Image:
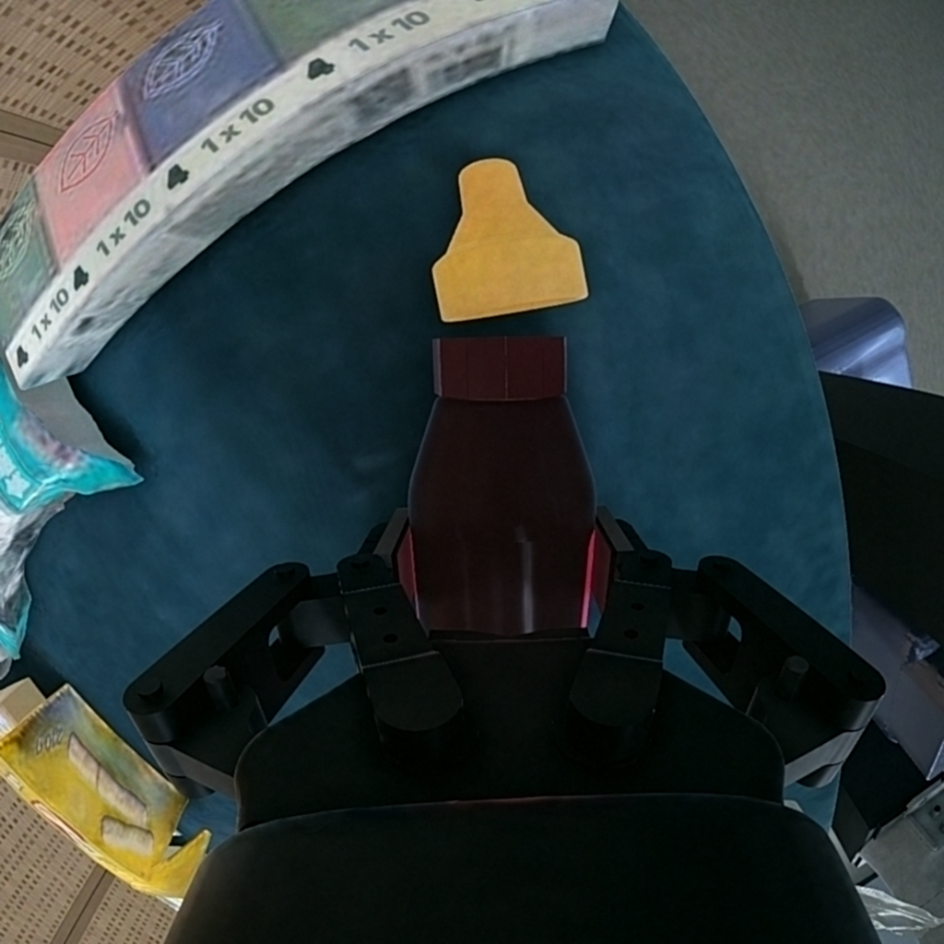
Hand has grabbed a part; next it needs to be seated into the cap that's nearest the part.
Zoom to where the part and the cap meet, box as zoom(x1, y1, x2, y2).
zoom(270, 230, 770, 730)
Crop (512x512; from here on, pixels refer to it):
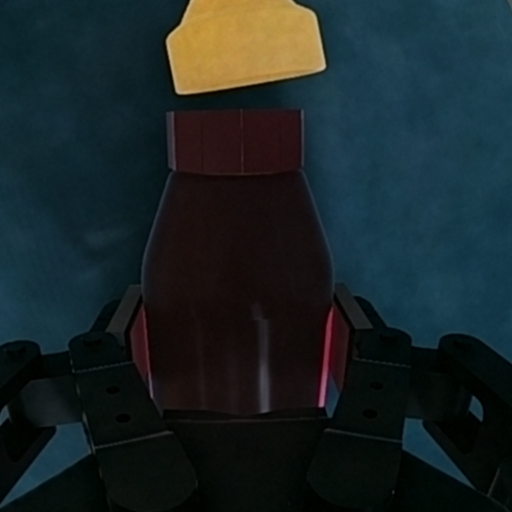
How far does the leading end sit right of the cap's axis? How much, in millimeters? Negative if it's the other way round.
-5.7
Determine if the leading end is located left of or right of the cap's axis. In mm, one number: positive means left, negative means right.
5.7
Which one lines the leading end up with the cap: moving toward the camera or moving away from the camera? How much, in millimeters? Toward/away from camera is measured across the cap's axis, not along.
Unclear from this view: somewhere between 10.0 mm toward and 10.0 mm away. I'd look again from closer, or from another side.
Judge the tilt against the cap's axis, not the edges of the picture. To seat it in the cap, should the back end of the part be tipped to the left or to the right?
right
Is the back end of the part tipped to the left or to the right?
left
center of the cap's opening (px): (251, 80)
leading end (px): (235, 109)
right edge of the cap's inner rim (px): (317, 70)
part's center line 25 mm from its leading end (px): (237, 200)
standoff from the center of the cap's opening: 7.5 mm
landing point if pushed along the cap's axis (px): (230, 82)
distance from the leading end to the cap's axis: 9.3 mm
